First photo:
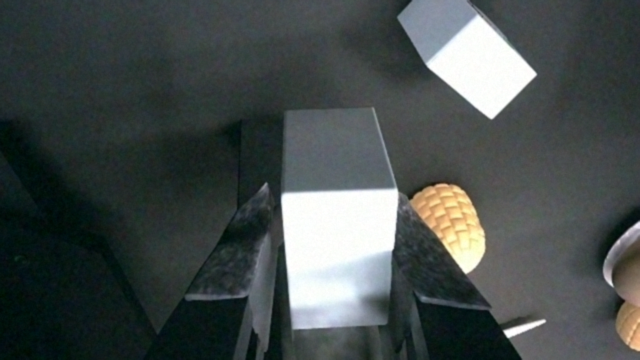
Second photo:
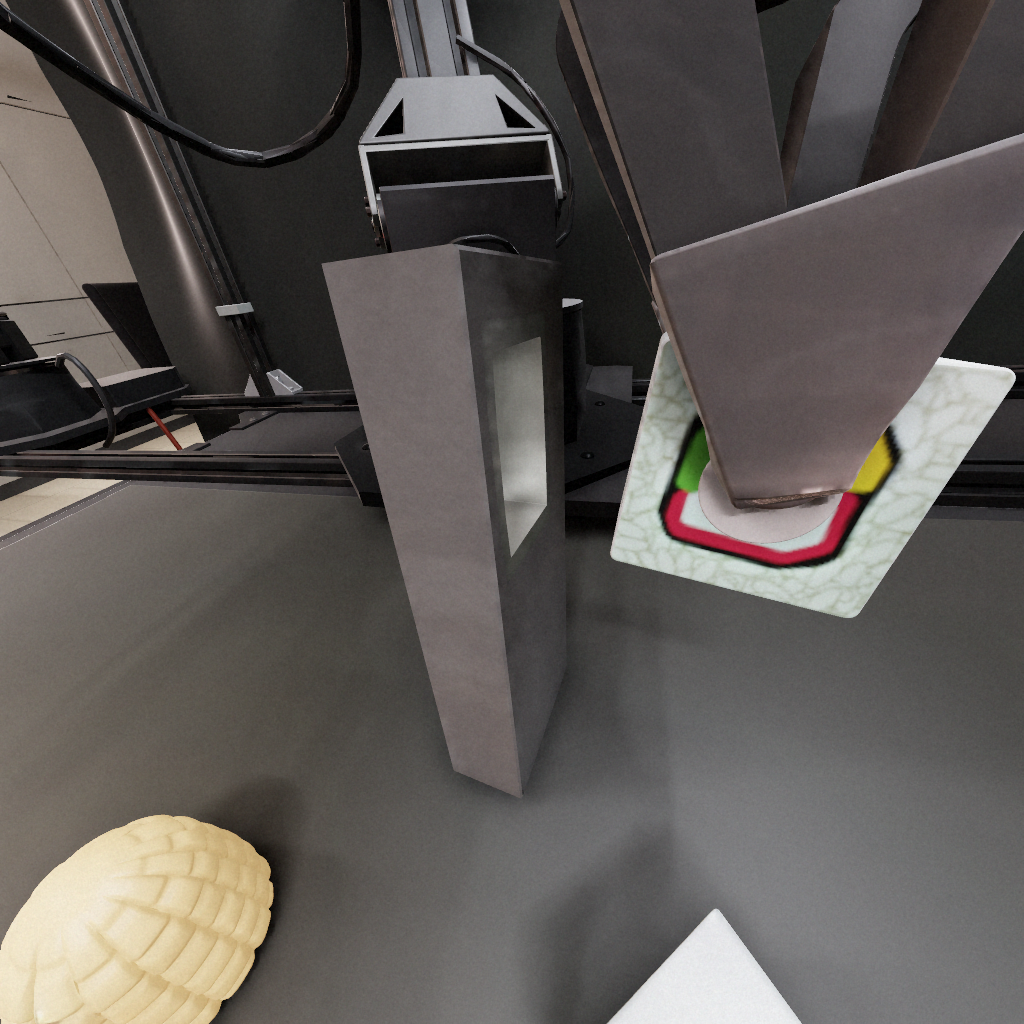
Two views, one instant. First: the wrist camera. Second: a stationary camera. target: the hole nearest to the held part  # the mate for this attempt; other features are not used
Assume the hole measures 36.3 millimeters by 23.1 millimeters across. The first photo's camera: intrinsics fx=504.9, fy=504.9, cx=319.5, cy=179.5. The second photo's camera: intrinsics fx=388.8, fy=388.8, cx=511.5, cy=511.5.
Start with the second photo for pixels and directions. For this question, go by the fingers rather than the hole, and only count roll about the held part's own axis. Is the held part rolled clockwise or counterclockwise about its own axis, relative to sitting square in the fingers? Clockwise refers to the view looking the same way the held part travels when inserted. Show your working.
Across its leading end, its midline runs from (614, 530) to (663, 331)
Square in the fingers, that would run from (614, 532) to (663, 331)
So it's rolled about 3° counterclockwise
=> Counterclockwise
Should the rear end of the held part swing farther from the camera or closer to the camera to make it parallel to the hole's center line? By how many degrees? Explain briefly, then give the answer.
If it were straight, the held part would be seen about 85° from end-on
It's seen about 91° from end-on
Its rear end leans 91 - 85 = 6° farther from the camera, so its leading end points closer to the camera
=> 6° closer
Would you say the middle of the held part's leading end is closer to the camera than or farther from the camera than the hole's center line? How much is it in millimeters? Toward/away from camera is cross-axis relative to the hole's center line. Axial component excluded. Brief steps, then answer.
The second photo: leading end at (635, 443), hole at (525, 447)
The first photo: leading end at (334, 272), hole at (332, 312)
Let g be the gap along the axis, d the offset away from the second photo's camera, and s the offset downward in the second photo
s ≈ -1.8 mm
In the second photo it looks 18.8 mm out along the axis: 0.94 g + 0.35 d = 18.8
In the first photo it looks -0.7 mm across the axis (right is positive): -0.99 d + 0.13 s = -0.7
Solving: g = 19.8 mm, d = 0.5 mm
=> 0.5 mm farther
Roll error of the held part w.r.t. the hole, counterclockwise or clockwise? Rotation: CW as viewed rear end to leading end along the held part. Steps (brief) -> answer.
Across its leading end, its midline runs from (614, 530) to (663, 331)
Matched to the hole, that would run from (615, 527) to (663, 331)
So it's rolled about 3° clockwise
=> Clockwise
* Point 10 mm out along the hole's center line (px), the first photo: (335, 291)
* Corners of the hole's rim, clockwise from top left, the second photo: (490, 353), (541, 336), (547, 504), (509, 559)
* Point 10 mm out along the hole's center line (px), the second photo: (577, 450)
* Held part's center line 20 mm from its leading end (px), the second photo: (765, 465)
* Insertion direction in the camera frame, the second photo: [-0.92, -0.12, 0.37]
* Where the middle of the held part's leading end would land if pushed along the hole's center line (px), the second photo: (527, 437)
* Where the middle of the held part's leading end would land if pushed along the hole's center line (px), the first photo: (329, 317)
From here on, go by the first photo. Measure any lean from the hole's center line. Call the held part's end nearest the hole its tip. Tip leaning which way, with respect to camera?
Toward the camera.
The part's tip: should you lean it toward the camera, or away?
away
